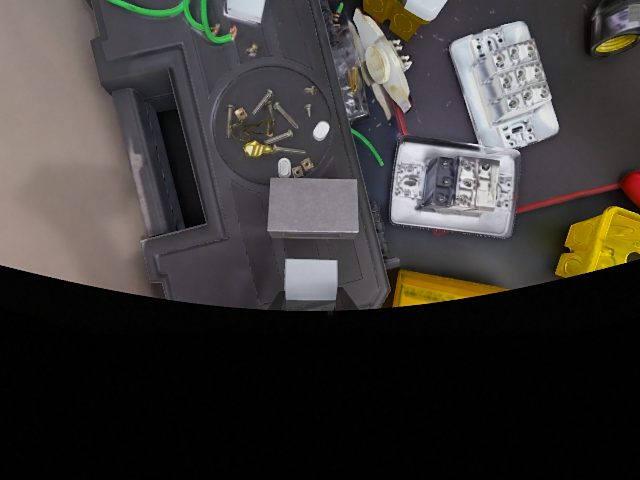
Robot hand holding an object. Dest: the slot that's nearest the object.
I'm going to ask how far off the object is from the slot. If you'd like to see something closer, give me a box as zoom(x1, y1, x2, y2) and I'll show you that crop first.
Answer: zoom(250, 200, 360, 310)
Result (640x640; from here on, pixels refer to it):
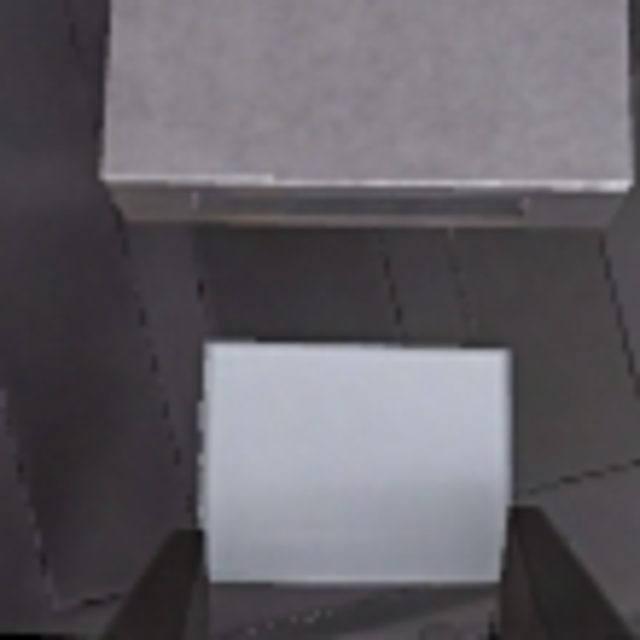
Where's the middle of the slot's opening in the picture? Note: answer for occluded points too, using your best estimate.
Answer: x=360, y=206
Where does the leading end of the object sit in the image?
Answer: x=357, y=348
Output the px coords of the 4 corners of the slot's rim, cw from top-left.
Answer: x=191, y=194, x=528, y=199, x=521, y=218, x=198, y=213
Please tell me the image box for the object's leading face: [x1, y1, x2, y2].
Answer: [204, 341, 508, 354]
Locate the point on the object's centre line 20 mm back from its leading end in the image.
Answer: x=356, y=573
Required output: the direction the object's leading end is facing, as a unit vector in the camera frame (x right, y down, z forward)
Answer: [0.00, -0.96, 0.26]
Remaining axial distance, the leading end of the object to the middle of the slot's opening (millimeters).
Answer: 14.7 mm
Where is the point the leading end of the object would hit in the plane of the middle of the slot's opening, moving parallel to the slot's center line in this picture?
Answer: x=360, y=192
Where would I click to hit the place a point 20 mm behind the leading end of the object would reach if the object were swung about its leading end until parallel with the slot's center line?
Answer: x=354, y=573
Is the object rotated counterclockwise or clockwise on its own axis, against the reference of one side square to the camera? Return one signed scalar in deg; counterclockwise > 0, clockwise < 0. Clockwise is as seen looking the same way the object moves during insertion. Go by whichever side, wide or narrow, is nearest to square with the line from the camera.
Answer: -7
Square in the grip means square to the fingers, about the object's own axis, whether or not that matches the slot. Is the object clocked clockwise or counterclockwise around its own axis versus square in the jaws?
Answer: Clockwise
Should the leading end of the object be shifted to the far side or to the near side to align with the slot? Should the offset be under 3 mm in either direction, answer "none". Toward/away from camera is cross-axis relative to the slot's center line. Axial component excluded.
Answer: Far side
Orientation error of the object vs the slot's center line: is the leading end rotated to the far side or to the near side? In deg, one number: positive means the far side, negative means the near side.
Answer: 0
